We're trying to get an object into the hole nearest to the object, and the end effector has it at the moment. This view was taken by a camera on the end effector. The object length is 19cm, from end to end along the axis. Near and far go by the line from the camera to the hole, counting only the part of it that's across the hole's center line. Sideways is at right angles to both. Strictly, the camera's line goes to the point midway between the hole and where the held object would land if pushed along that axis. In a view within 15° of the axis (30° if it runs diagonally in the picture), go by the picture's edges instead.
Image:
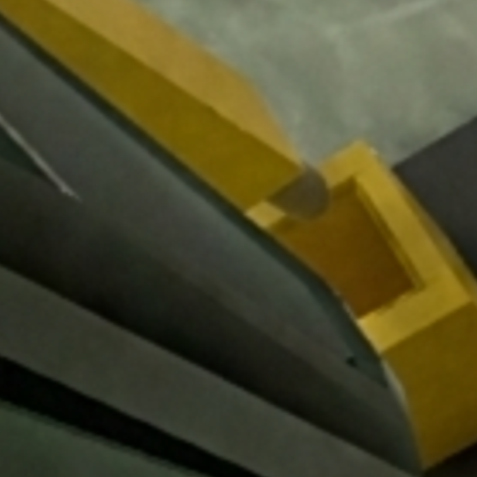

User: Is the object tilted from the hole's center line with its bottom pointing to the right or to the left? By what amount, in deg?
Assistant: right, 9 degrees

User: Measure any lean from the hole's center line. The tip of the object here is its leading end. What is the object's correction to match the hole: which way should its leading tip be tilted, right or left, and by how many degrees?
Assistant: Left, 9 degrees

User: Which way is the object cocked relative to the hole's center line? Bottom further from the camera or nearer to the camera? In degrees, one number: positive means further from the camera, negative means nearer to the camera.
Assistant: 7

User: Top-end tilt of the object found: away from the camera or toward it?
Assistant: The top end is tilted 7° toward the camera.

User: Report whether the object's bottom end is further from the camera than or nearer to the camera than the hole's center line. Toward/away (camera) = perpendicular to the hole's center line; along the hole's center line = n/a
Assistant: further

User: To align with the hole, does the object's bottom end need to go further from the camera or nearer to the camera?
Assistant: nearer
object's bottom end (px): (311, 198)
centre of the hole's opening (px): (336, 258)
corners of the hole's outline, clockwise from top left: (258, 235), (353, 178), (422, 285), (317, 345)
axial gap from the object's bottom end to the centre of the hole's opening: 2.7 mm
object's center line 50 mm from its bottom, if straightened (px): (145, 15)
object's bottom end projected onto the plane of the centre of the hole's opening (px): (319, 207)
